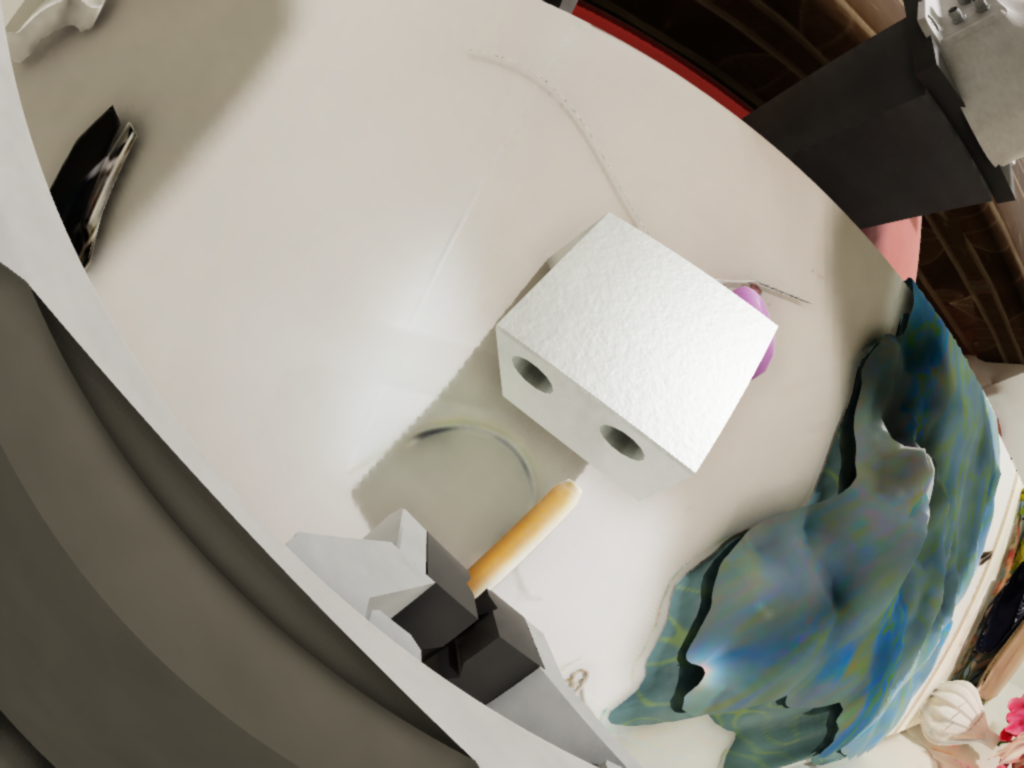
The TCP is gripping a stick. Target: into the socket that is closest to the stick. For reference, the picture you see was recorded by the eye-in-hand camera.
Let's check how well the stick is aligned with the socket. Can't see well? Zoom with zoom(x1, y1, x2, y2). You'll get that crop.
zoom(450, 350, 710, 610)
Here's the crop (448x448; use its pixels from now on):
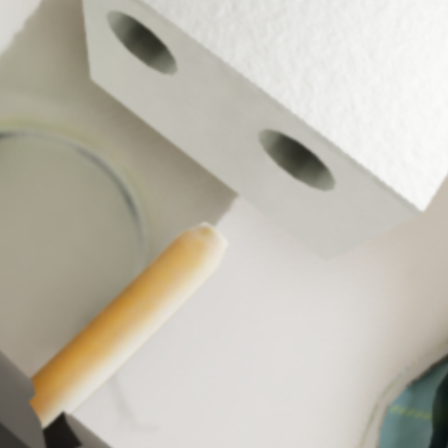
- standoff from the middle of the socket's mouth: 11.7 mm
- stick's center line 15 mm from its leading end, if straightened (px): [117, 353]
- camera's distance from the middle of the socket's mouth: 8.0 cm
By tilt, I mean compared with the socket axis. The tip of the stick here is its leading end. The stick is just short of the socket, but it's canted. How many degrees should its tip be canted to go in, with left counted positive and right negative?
+5°
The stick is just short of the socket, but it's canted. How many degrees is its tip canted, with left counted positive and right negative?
-5°
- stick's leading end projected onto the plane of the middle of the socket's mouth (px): [285, 144]
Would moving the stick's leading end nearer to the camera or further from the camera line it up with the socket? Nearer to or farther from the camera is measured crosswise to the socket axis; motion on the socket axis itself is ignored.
further
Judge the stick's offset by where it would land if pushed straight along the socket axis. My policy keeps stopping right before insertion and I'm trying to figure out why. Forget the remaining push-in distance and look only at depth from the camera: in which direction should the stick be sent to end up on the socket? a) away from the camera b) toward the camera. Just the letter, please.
a
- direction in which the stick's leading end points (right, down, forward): [0.71, -0.66, 0.26]
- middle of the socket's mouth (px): [296, 160]
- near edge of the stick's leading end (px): [218, 229]
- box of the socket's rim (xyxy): [258, 129, 334, 190]
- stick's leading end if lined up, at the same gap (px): [228, 248]
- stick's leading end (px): [216, 233]
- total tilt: 5°
